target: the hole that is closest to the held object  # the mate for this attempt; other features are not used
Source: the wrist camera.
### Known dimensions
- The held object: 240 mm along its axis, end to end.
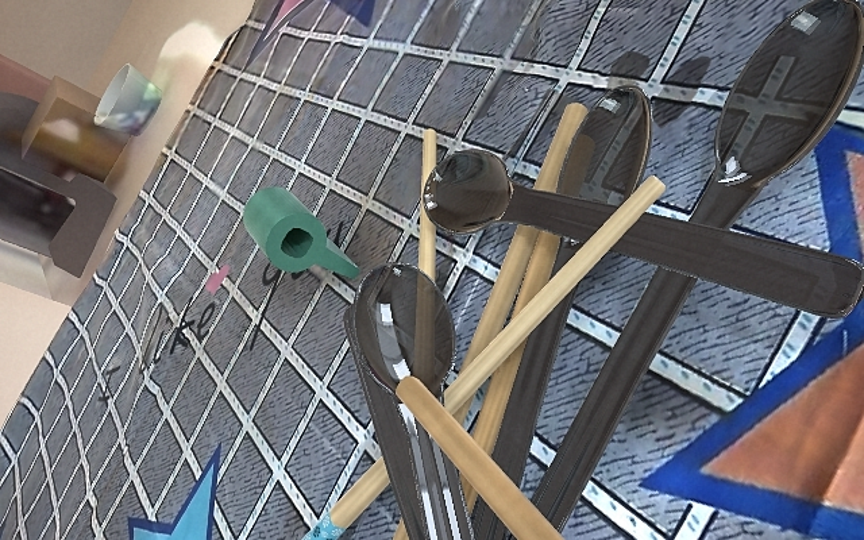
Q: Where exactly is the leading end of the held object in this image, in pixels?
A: (407, 386)

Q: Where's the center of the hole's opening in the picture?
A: (297, 243)

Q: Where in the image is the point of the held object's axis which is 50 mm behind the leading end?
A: (489, 481)

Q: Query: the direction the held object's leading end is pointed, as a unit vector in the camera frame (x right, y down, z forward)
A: [-0.43, -0.33, 0.84]

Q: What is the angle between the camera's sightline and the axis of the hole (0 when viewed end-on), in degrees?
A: 28°

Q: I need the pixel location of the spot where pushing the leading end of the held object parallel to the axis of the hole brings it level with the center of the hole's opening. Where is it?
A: (284, 240)

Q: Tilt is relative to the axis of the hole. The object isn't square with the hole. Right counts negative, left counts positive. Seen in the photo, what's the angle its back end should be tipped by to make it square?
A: -2°

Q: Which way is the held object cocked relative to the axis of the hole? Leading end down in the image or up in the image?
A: down

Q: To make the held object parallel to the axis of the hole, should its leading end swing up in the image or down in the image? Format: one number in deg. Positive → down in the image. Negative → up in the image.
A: -4

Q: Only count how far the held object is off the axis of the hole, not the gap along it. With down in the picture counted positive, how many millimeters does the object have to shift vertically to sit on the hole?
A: 2.3 mm

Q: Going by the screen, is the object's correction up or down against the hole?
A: The correction is down on the screen.
